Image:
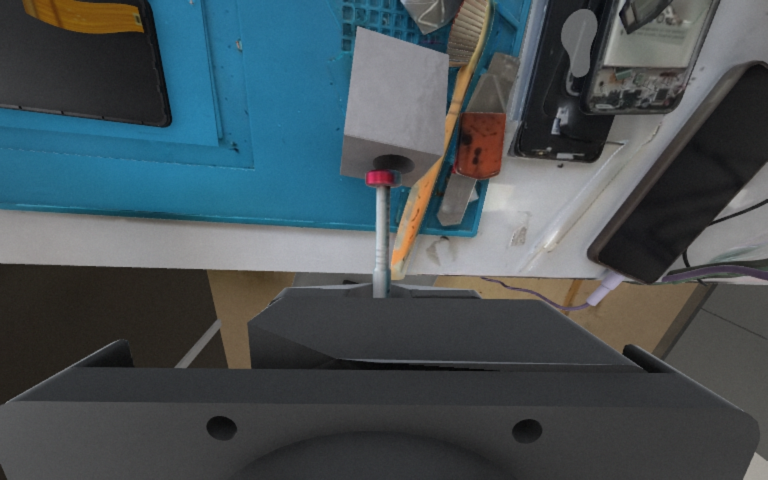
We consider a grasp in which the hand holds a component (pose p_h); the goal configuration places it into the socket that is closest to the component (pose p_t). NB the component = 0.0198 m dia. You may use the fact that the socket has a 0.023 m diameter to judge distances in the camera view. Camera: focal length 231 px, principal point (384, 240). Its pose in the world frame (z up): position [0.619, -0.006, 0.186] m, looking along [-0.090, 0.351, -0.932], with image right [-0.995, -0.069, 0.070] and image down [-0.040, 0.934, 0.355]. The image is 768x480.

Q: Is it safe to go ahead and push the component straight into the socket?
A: No. Tilt the component's tail end 4° left and 13° to the near side, pivoting on its leading end. Shift the component 4.9 mm right and 1.7 mm to the near side. Then push it straight in.
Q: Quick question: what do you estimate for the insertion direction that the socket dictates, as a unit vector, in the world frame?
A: [-0.06, -0.88, -0.48]
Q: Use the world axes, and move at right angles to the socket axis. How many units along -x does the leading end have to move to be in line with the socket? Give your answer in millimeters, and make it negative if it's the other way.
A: 4.8
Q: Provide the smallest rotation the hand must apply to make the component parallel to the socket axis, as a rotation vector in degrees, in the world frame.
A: [13, 2, -5]
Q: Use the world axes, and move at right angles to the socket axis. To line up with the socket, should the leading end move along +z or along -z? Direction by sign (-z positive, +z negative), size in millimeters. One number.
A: -2.0
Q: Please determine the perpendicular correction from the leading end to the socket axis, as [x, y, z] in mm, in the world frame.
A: [-4.8, -0.7, 2.0]
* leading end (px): (383, 172)
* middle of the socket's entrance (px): (393, 165)
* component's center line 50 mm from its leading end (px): (382, 263)
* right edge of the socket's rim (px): (414, 167)
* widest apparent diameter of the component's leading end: 37 px
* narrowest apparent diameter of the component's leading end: 8 px
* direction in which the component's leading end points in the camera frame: [0.02, -1.00, -0.09]
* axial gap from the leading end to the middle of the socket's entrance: 3.9 mm
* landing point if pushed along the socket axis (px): (384, 166)
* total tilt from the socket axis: 14°
